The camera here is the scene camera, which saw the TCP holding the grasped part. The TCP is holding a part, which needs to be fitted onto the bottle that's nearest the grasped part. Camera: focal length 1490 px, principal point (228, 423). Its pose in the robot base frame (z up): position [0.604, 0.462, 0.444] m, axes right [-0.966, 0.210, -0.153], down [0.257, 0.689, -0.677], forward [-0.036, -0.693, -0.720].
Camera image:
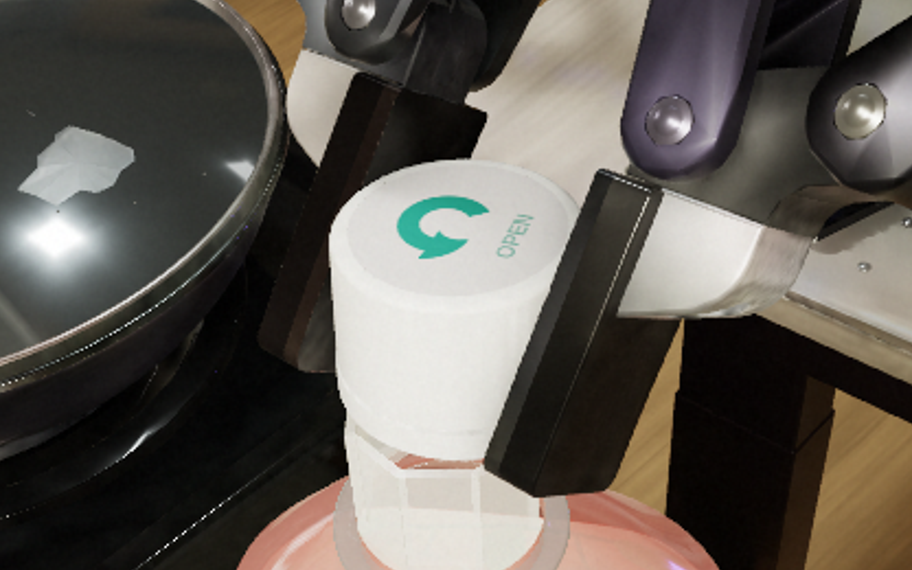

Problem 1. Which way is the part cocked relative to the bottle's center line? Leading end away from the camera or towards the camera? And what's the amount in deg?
Towards, 4 degrees

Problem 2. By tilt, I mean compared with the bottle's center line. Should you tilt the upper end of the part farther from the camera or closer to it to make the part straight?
closer

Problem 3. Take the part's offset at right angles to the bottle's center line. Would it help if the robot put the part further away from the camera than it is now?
No

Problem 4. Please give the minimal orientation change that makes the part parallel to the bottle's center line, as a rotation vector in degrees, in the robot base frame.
[-3, 3, 0]

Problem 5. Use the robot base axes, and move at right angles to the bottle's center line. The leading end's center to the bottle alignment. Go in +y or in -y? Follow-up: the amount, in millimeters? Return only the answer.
+y, 1 mm

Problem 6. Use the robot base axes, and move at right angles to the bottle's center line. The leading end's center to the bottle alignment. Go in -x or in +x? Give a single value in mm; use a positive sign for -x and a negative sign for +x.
-3

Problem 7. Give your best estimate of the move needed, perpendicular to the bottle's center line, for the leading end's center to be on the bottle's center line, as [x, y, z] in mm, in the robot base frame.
[2.9, 0.6, 0.0]

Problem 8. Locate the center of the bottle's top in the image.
(441, 406)

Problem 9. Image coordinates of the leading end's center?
(459, 374)

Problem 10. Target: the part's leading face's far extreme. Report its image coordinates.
(454, 297)

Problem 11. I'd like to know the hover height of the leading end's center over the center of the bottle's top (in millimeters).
4 mm

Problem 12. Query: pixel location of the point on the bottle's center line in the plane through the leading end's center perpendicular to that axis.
(439, 383)

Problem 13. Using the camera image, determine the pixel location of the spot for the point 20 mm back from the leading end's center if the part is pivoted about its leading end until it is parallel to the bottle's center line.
(452, 255)
